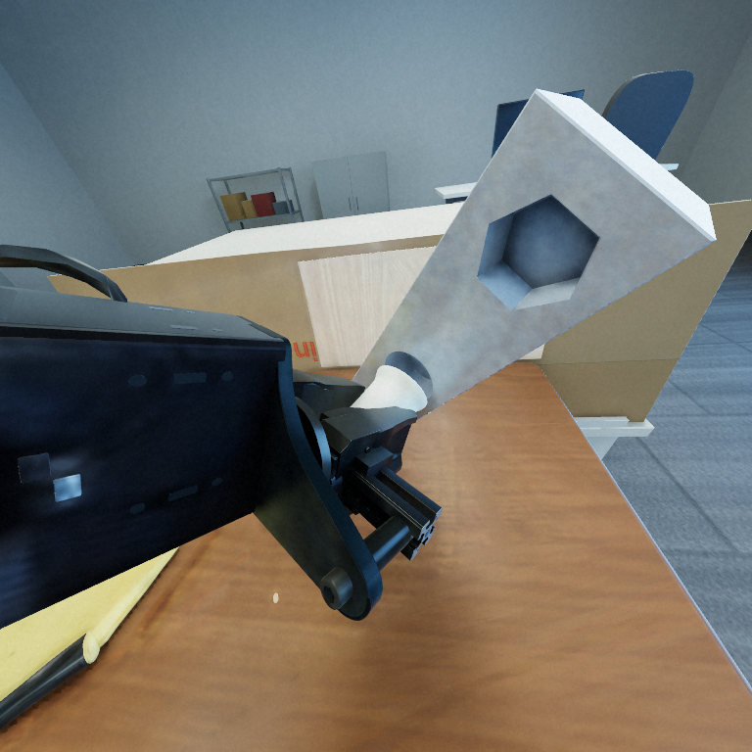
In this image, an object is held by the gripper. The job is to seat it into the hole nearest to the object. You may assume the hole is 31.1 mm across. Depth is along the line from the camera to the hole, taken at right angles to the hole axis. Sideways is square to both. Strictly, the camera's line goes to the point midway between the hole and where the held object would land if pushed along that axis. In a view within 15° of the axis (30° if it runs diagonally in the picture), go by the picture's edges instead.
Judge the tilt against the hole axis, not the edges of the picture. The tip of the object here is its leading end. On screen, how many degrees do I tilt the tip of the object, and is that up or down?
7°, down
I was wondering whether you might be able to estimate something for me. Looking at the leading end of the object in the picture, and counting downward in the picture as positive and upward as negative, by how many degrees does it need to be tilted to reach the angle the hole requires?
+7°
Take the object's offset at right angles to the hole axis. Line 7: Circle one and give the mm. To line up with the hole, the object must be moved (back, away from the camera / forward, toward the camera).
Back, away from the camera, 3.7 mm
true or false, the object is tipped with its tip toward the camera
true
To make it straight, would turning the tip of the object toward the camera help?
No
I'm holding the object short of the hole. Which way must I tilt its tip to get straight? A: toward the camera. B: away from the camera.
B
